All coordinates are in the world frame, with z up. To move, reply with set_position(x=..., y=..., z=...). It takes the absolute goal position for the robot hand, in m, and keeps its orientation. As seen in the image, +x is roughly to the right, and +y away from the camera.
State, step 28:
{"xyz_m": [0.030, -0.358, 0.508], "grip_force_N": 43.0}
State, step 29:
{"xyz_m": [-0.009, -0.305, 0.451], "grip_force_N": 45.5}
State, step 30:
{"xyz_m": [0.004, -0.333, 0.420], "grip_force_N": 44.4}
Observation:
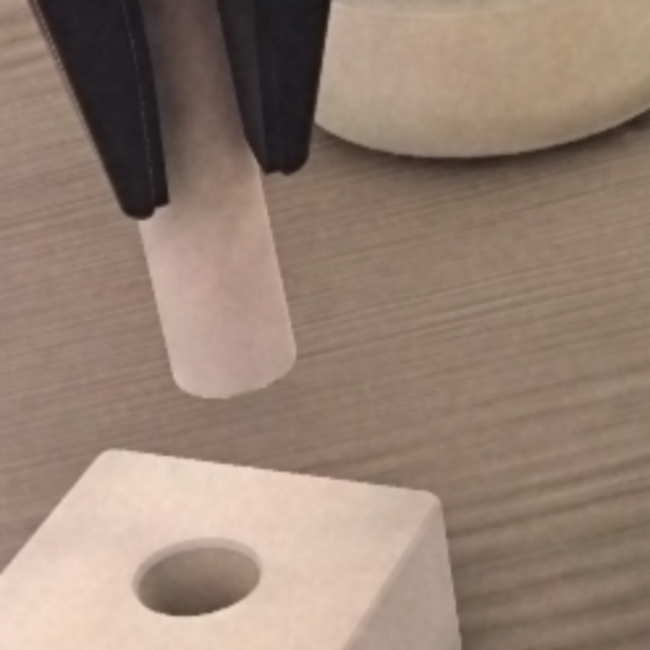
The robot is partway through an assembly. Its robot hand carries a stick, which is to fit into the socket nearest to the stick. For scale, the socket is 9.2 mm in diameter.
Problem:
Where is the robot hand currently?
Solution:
[0.004, -0.333, 0.420]
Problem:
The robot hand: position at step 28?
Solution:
[0.030, -0.358, 0.508]
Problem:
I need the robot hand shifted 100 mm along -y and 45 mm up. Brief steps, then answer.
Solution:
Now at [0.004, -0.333, 0.420]
Move by [0.000, -0.100, 0.045]
x: 0.004 + 0.000 = 0.004
y: -0.333 - 0.100 = -0.433
z: 0.420 + 0.045 = 0.465
Answer: set_position(x=0.004, y=-0.433, z=0.465)
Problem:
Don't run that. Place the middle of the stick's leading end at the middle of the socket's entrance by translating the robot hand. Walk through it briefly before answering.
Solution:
Now at [0.004, -0.333, 0.420]
Move by [-0.006, 0.000, -0.017]
x: 0.004 - 0.006 = -0.002
y: -0.333 + 0.000 = -0.333
z: 0.420 - 0.017 = 0.403
Answer: set_position(x=-0.002, y=-0.333, z=0.403)
